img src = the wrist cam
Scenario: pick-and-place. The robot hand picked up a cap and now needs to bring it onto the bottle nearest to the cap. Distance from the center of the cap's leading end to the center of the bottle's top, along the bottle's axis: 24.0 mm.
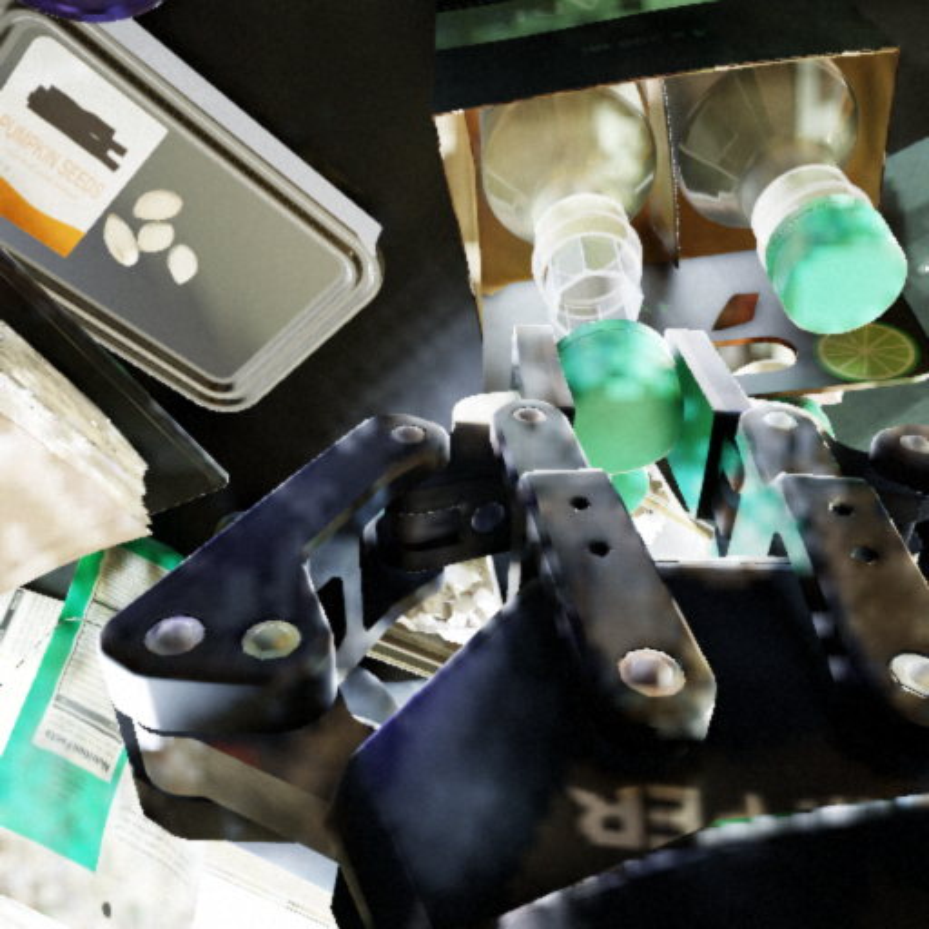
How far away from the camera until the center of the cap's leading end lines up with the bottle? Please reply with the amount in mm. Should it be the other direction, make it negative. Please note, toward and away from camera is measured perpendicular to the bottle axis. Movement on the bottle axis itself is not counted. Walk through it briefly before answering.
Leading end at (607, 369), bottle at (595, 308)
Gap along the axis ≈ 24.0 mm
Pushed straight on, it lands at (593, 300)
Its miss has a component of 8.8 px nearer to the camera
Scale that way ≈ 3.75 px/mm
Offset = 8.8 / 3.75 = 2.3 mm
Answer: 2.3
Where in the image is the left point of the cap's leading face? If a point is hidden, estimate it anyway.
(544, 382)
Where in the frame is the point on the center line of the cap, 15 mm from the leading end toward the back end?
(616, 421)
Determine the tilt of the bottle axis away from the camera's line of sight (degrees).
36°
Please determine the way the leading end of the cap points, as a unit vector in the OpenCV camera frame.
[0.00, -0.72, 0.69]
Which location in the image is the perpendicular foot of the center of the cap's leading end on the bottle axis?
(609, 378)
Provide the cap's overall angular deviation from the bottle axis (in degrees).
1°
